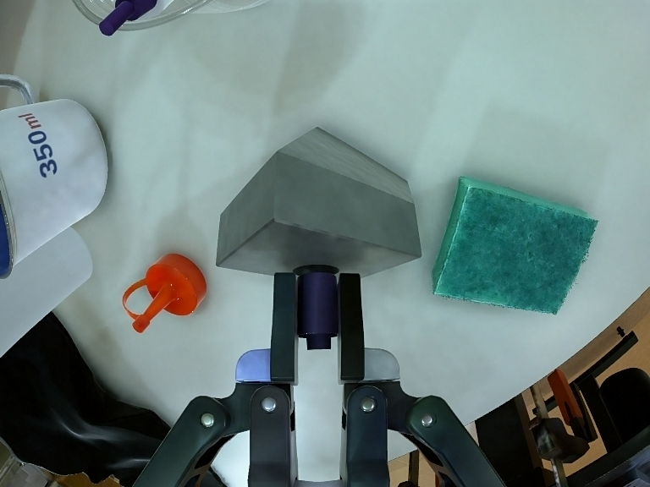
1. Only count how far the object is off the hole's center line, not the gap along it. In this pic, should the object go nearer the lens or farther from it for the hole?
Farther
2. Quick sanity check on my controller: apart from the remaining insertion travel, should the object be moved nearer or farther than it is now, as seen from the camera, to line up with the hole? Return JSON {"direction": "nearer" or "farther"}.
{"direction": "farther"}
